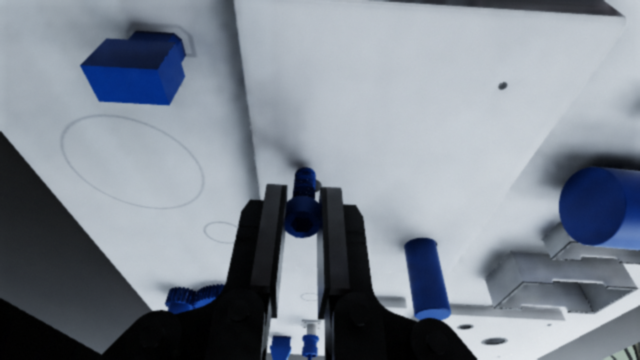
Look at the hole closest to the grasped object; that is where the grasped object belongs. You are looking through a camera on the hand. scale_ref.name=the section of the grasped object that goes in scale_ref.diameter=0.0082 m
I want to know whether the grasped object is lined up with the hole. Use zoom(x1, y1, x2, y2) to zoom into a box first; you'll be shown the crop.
zoom(230, 140, 350, 260)
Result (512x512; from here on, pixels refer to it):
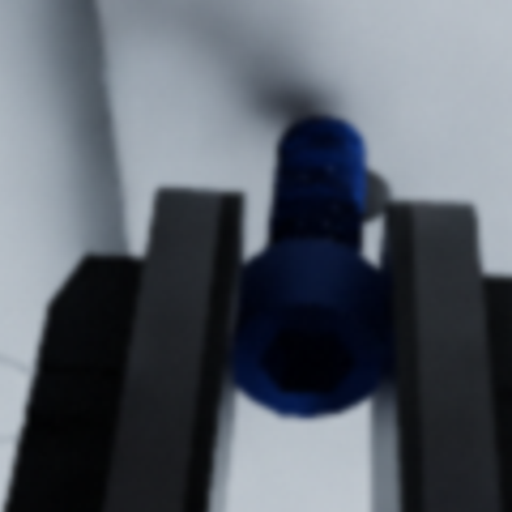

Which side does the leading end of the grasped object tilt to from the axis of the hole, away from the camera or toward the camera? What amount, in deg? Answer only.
Away, 11°

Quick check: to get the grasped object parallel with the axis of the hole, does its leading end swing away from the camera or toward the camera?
Toward

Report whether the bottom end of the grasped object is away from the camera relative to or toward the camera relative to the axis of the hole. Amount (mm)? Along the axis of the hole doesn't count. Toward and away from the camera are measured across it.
Toward, 9.6 mm

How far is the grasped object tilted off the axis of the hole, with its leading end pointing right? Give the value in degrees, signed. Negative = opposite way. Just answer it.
-1
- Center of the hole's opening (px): (345, 196)
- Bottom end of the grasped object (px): (321, 150)
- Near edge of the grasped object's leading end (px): (324, 113)
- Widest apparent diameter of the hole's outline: 89 px
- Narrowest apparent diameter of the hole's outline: 59 px
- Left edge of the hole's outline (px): (300, 192)
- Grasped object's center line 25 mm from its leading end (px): (307, 337)
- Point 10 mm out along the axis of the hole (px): (339, 275)
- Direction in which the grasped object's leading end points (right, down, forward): [0.01, -0.61, 0.79]
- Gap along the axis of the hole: 2.9 mm
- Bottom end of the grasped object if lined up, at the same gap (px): (343, 218)
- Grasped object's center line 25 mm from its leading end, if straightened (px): (302, 374)
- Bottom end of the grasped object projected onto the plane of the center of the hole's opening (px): (323, 127)
